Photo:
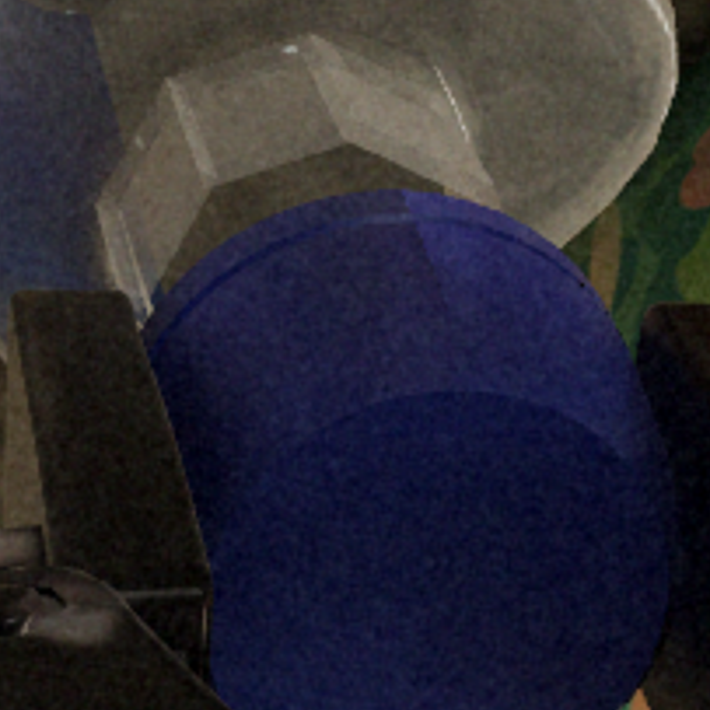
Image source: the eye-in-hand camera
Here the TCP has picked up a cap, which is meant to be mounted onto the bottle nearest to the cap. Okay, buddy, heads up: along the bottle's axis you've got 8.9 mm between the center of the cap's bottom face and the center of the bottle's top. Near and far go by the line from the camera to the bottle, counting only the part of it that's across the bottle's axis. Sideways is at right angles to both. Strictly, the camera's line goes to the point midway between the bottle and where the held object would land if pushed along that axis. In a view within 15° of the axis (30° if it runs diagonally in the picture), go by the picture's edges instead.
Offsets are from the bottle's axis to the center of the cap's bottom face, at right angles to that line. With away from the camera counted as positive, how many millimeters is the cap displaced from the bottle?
4 mm

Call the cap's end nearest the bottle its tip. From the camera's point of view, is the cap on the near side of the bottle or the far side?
The far side.

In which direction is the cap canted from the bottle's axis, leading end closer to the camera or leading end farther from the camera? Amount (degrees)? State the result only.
Farther, 1°
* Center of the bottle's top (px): [327, 314]
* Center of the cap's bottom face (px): [366, 427]
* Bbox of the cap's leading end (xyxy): [105, 185, 627, 655]
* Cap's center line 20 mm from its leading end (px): [432, 588]
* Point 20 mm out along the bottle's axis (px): [387, 458]
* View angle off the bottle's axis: 26°
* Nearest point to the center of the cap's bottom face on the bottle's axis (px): [352, 375]
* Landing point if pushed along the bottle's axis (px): [341, 365]
